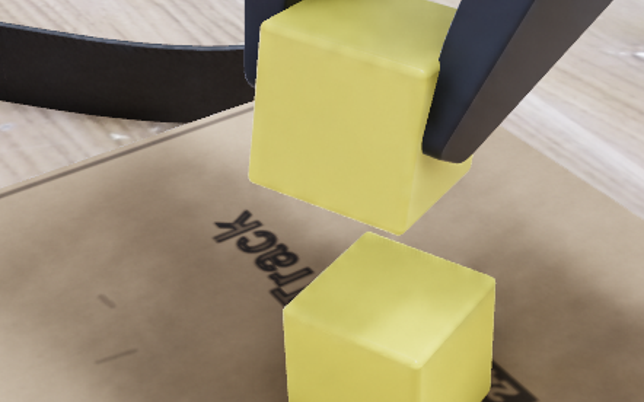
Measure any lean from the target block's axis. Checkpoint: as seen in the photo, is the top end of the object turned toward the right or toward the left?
right

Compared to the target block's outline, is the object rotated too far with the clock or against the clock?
against

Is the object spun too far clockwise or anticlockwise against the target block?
anticlockwise

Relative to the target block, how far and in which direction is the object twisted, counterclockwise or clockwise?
It's twisted 5° counterclockwise.

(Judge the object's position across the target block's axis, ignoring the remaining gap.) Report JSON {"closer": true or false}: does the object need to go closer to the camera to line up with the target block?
{"closer": false}

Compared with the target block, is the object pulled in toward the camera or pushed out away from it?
Pulled in

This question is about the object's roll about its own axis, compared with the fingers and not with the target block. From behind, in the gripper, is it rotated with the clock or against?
against

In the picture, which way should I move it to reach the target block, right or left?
right

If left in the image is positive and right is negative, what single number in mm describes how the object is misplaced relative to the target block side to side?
+4 mm

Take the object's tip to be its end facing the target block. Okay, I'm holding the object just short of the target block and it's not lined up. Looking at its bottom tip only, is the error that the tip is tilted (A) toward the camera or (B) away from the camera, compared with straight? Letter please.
A

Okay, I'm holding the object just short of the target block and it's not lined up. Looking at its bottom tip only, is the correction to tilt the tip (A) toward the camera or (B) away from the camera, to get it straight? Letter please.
B

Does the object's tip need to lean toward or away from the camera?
It needs to lean away from the camera.
